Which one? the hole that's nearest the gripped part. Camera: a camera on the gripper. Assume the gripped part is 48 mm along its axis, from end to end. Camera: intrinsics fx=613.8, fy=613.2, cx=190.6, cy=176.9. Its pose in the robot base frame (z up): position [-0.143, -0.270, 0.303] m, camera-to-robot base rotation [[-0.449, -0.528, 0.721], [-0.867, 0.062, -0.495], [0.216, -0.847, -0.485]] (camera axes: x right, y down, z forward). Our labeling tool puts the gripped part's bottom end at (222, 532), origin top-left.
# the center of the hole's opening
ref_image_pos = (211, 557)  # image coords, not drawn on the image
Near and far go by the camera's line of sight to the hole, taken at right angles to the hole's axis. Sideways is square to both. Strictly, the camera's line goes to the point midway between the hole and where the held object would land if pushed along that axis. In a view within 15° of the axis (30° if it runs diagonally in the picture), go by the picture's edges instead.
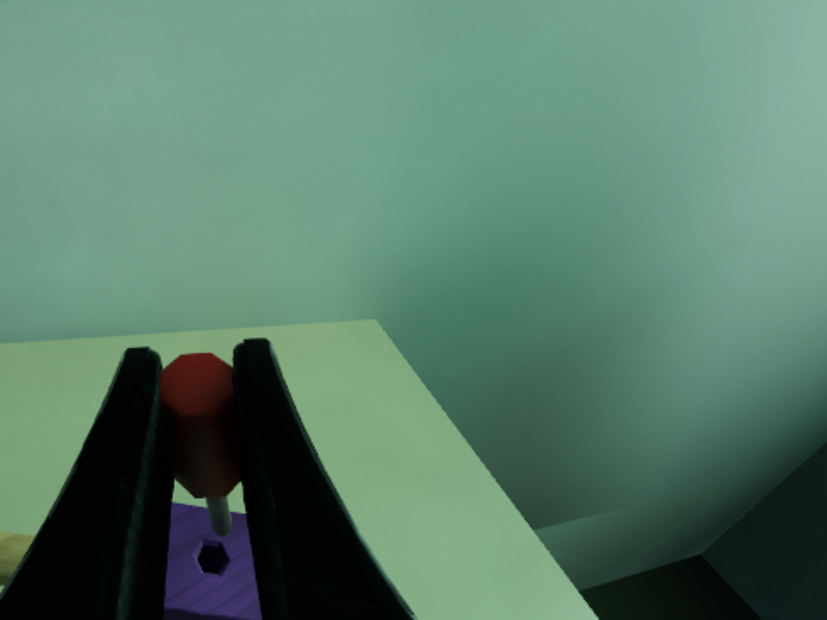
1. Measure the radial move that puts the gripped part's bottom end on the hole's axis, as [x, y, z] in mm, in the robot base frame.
[0.2, 0.1, 0.0]
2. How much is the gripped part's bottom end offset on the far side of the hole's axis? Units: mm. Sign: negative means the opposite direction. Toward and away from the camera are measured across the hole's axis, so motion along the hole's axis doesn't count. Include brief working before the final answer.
Lower end at (222, 532), hole at (211, 557)
Gap along the axis ≈ 9.5 mm
Pushed straight in, it lands at (212, 557)
Its miss has a component of 0.1 px towards the camera
Scale that way ≈ 4.57 px/mm
Offset = 0.1 / 4.57 = 0.0 mm
Answer: 0.0
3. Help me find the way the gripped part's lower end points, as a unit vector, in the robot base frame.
[-0.09, -0.33, -0.94]
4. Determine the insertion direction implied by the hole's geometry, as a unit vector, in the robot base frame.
[0.00, 0.00, -1.00]
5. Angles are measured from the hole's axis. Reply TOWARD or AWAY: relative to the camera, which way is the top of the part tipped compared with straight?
TOWARD
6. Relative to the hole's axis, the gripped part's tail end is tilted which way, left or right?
left
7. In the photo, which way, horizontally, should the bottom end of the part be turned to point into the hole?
Left
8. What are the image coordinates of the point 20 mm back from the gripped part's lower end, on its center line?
(212, 477)
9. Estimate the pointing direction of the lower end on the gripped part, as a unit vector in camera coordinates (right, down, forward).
[0.12, 0.83, 0.55]
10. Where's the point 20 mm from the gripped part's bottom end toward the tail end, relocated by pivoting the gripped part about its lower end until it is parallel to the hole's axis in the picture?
(248, 472)
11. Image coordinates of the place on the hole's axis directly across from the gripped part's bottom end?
(222, 531)
